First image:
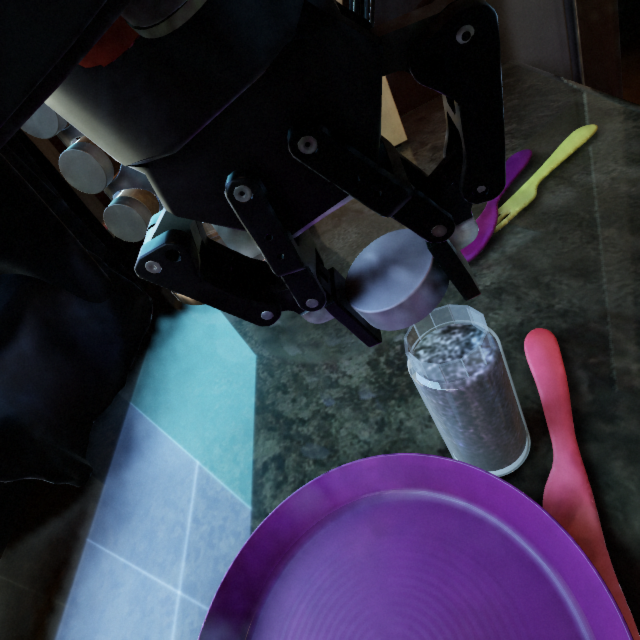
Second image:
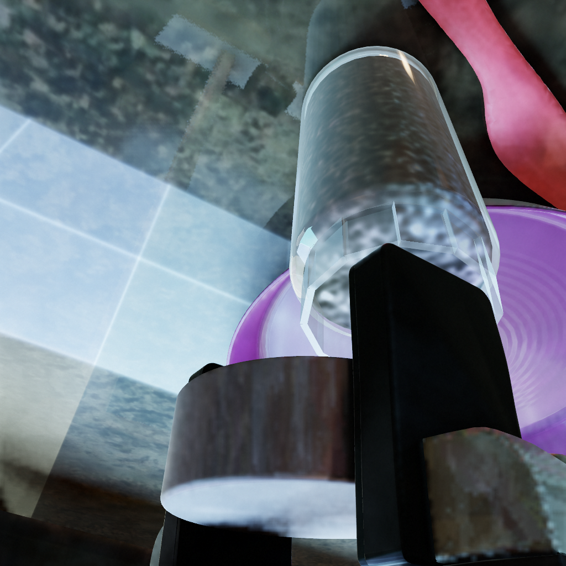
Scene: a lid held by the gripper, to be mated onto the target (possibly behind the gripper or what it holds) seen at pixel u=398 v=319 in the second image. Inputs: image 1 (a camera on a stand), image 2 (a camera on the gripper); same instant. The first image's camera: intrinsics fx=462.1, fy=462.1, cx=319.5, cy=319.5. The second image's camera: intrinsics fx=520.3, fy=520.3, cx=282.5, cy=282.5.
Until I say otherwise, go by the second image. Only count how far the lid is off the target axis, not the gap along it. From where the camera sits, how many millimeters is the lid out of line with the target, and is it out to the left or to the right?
15.5 mm, to the left

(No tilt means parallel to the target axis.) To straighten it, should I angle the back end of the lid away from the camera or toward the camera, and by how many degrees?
Toward the camera, 14 degrees
